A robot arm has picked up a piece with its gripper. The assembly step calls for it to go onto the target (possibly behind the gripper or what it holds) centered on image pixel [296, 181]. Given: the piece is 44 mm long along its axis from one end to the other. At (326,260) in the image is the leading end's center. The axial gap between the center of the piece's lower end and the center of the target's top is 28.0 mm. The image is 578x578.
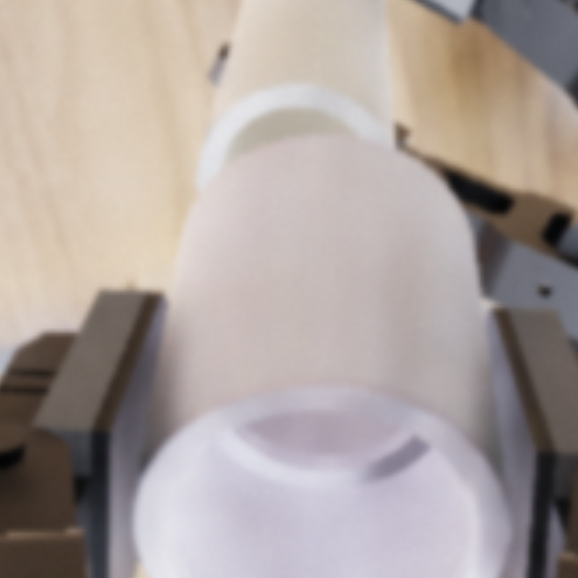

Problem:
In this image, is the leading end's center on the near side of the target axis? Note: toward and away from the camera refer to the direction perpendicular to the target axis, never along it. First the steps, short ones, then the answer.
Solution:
Leading end at (326,260), target at (296,181)
Gap along the axis ≈ 28.0 mm
Pushed straight on, it lands at (330,170)
Its miss has a component of 13.4 px to the near side
Scale that way ≈ 6.98 px/mm
Offset = 13.4 / 6.98 = 1.9 mm
=> Yes

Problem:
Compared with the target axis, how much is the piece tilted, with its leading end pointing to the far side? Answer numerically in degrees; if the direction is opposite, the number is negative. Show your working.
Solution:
If it were straight, the piece would be seen about 25° from end-on
It's seen about 34° from end-on
Its back end leans 34 - 25 = 9° to the far side, so its leading end points to the near side
=> -9
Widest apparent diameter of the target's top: 202 px
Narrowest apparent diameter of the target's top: 184 px
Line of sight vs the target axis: 22°
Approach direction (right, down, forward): [0.05, -0.34, 0.94]
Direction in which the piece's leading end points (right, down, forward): [0.04, -0.49, 0.87]
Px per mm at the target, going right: 7.5
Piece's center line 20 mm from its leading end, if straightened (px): (322,343)
